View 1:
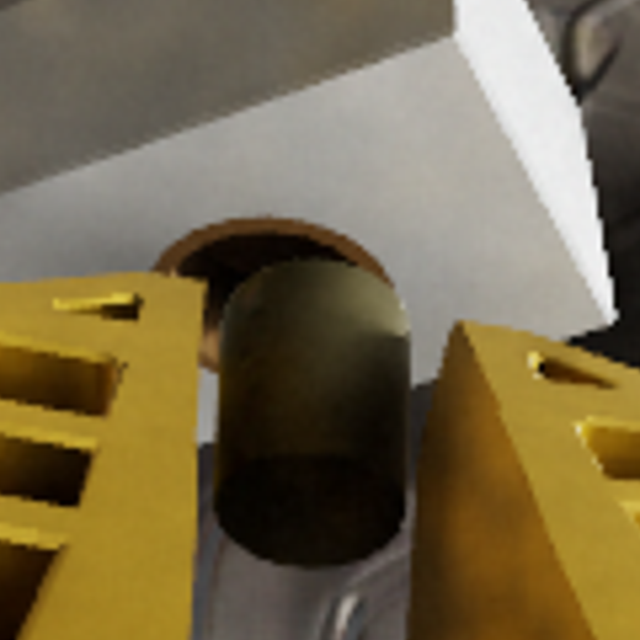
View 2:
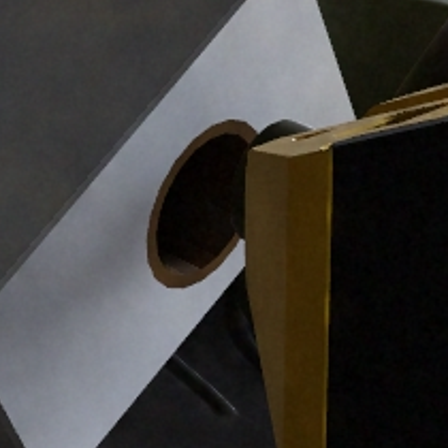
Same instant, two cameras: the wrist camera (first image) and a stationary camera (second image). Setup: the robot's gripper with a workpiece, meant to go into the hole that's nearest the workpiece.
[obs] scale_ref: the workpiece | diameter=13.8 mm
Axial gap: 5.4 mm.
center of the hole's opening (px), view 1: x=271, y=306
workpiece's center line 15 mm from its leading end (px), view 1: x=310, y=480
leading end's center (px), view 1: x=315, y=327
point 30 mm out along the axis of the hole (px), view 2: x=430, y=315
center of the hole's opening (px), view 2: x=206, y=204
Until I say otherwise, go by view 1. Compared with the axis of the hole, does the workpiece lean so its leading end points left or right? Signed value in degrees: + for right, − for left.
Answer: 0
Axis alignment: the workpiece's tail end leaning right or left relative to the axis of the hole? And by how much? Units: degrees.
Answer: 0°
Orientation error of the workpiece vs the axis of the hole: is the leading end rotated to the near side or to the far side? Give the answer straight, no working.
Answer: far side
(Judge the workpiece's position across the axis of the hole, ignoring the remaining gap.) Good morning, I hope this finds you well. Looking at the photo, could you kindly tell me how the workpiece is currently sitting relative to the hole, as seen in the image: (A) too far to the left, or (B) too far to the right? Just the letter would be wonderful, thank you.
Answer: B
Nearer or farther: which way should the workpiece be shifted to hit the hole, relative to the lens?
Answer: Farther
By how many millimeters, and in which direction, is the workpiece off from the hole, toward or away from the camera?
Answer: 4 mm toward the camera
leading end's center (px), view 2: x=268, y=181
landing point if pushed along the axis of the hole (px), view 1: x=317, y=274
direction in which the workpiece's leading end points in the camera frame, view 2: [-0.75, -0.34, 0.56]
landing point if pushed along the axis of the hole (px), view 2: x=229, y=162
